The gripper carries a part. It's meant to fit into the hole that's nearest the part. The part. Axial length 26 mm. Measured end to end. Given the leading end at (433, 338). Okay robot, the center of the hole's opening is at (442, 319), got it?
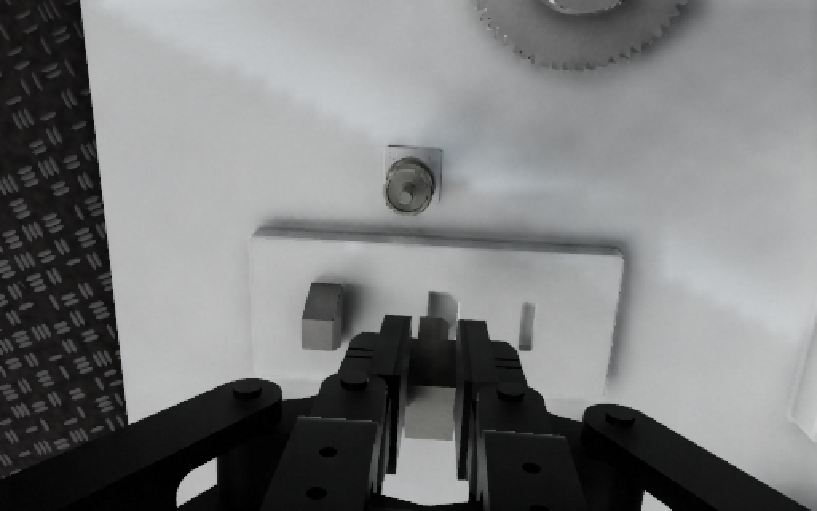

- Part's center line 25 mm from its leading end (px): (429, 411)
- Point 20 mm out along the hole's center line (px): (441, 347)
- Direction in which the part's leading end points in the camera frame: [0.07, -0.63, 0.78]
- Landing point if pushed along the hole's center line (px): (436, 303)
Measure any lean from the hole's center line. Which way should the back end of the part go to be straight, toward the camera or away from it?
Toward the camera, by 21°.
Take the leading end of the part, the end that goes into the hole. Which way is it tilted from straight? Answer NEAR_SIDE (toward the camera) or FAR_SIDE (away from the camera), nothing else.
NEAR_SIDE
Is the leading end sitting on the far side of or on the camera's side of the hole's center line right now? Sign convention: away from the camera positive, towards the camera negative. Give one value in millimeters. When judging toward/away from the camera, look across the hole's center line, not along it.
-5.3
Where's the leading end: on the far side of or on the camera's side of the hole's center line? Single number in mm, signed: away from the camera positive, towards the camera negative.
-5.3
